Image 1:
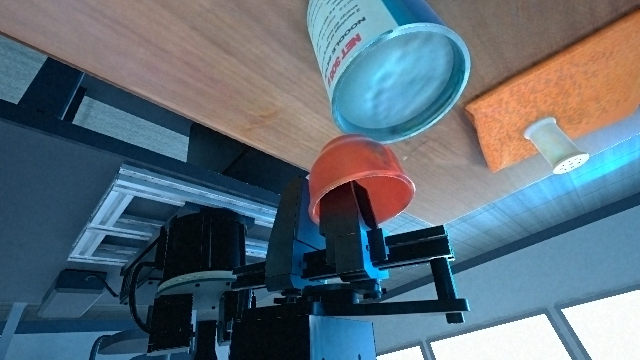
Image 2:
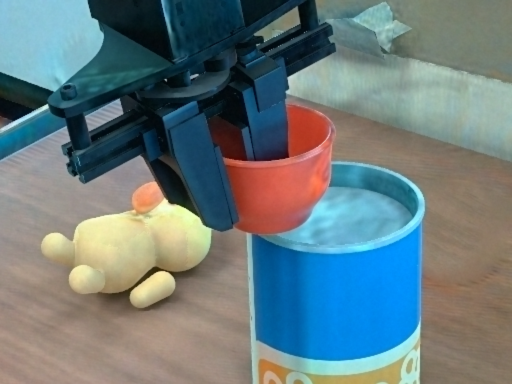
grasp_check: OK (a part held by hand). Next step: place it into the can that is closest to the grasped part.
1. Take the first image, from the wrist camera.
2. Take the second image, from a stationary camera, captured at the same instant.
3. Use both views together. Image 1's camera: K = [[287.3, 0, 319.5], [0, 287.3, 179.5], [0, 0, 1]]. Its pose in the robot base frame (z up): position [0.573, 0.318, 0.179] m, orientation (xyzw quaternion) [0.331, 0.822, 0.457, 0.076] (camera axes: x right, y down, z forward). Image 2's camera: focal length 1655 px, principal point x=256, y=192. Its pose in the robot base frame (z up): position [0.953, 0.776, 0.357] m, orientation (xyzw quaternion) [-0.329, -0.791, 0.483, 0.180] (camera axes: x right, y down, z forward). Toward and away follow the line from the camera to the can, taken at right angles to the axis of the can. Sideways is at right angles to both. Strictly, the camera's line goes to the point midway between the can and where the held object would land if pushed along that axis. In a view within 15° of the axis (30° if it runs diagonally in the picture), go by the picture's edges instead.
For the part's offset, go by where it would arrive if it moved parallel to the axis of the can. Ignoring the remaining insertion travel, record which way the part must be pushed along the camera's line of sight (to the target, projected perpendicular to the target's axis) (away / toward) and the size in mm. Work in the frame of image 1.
Toward, 11.5 mm
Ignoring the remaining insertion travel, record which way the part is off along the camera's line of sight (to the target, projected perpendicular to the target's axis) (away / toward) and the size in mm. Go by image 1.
Away, 11.5 mm
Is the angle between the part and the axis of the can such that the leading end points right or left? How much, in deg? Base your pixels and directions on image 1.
right, 1 degree
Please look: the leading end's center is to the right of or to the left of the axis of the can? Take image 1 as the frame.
left
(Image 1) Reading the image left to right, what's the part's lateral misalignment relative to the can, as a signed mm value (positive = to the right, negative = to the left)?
-32.5 mm
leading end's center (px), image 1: x=347, y=152
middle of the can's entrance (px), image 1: x=399, y=96
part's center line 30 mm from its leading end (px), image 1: x=361, y=202
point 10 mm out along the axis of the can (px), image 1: x=407, y=111
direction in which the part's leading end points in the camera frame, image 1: [-0.16, -0.80, 0.58]
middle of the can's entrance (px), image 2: x=333, y=202
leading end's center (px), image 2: x=268, y=217
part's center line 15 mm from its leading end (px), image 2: x=266, y=177
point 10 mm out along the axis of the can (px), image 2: x=333, y=177
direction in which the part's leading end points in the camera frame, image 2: [0.06, 0.89, 0.46]
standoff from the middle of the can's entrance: 9.0 mm
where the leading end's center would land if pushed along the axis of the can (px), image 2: x=269, y=240
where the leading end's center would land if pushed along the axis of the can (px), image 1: x=343, y=139
